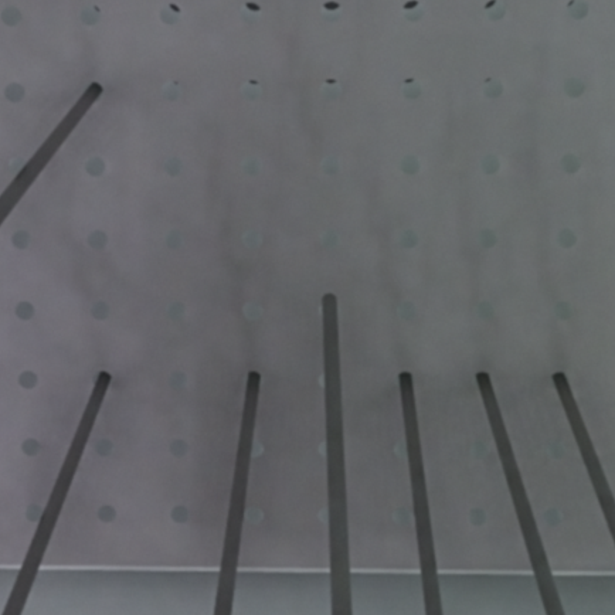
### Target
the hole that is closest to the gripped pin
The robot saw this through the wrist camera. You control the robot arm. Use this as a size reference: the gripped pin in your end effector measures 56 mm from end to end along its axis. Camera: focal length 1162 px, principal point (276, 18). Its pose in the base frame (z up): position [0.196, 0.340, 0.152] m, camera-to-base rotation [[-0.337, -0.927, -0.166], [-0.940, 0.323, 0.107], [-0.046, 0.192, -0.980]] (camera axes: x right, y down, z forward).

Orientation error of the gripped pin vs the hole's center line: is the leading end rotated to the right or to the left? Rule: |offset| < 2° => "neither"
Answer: neither
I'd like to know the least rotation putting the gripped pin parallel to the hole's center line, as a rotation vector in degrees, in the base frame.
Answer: [3, 12, 0]
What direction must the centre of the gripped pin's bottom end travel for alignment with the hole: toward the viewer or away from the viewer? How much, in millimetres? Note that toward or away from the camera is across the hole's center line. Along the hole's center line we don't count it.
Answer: 0 mm
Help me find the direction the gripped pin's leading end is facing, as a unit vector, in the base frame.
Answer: [0.21, -0.05, -0.98]
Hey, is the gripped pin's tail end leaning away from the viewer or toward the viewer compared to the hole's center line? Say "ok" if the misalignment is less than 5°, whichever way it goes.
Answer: away
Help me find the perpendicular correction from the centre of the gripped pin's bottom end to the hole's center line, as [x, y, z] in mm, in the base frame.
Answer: [0.3, -0.2, 0.0]
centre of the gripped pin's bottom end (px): (329, 296)
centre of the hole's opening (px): (330, 238)
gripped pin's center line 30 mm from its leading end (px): (337, 503)
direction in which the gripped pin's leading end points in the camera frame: [0.02, -0.40, 0.92]
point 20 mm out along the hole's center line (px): (329, 307)
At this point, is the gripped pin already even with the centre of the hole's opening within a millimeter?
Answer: no
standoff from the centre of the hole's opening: 16 mm
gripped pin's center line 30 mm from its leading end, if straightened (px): (328, 441)
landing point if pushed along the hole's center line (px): (329, 241)
